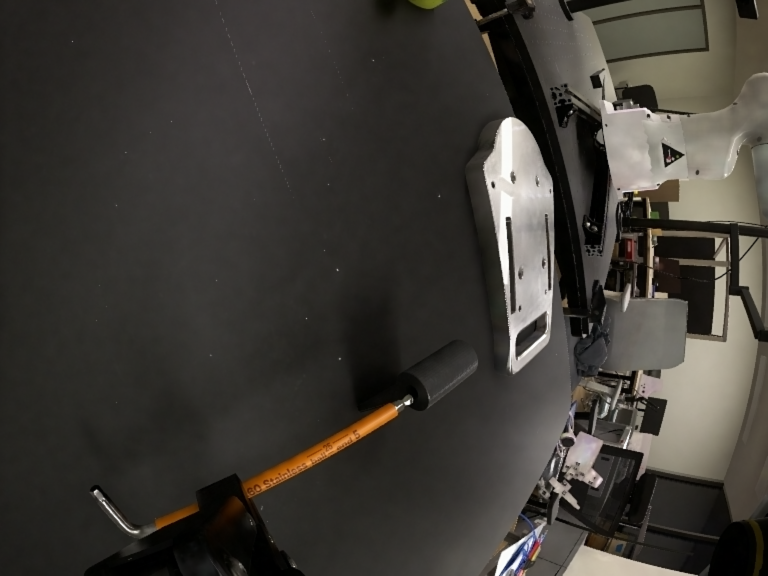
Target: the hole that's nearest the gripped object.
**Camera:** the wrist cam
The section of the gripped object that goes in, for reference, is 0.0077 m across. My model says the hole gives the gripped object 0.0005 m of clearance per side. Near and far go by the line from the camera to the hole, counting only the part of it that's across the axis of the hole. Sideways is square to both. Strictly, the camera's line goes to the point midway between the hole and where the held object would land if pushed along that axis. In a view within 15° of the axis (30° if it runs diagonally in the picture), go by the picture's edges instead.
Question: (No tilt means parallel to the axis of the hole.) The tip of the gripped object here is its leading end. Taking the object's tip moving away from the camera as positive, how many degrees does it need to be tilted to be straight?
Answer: 9.5°
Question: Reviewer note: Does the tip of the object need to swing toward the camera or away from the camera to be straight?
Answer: The tip needs to swing 9.5° away from the camera.
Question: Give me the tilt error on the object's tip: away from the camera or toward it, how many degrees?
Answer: Toward the camera, 9.5°
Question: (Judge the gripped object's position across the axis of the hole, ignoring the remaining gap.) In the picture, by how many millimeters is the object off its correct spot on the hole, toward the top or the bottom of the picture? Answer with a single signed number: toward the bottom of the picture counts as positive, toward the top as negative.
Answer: +2.2 mm
